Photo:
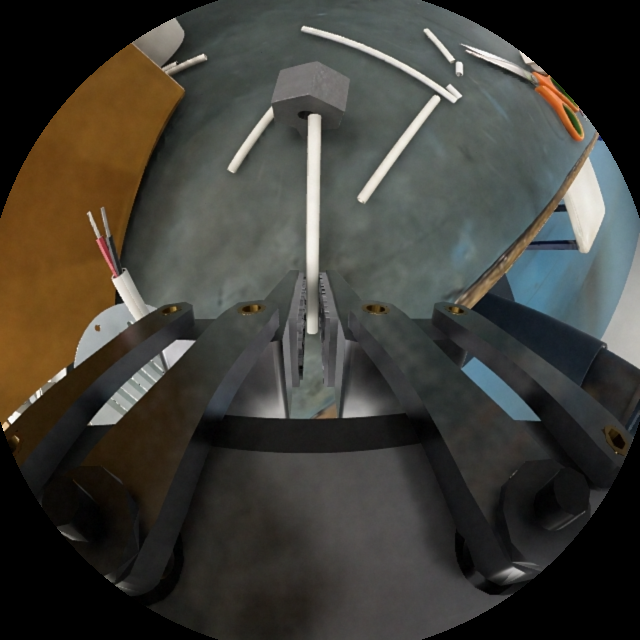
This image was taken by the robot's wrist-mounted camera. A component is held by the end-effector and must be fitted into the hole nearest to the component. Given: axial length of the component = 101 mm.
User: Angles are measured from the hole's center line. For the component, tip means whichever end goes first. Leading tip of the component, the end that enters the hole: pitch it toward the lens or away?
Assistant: Away
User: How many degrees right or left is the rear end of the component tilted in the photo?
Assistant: 8° right.
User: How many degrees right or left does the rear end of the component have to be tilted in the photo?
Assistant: 8° left.
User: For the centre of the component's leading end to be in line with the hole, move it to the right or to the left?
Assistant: Left
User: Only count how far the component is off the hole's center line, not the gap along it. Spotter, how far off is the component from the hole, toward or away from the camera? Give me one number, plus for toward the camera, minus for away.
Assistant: +3 mm
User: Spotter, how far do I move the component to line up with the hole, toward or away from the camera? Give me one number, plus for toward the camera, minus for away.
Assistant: -3 mm
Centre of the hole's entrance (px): [306, 115]
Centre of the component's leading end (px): [314, 116]
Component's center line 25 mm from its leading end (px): [313, 168]
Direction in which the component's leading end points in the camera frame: [0.02, -0.90, -0.43]
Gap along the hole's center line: 2 mm
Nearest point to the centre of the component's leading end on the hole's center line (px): [306, 118]
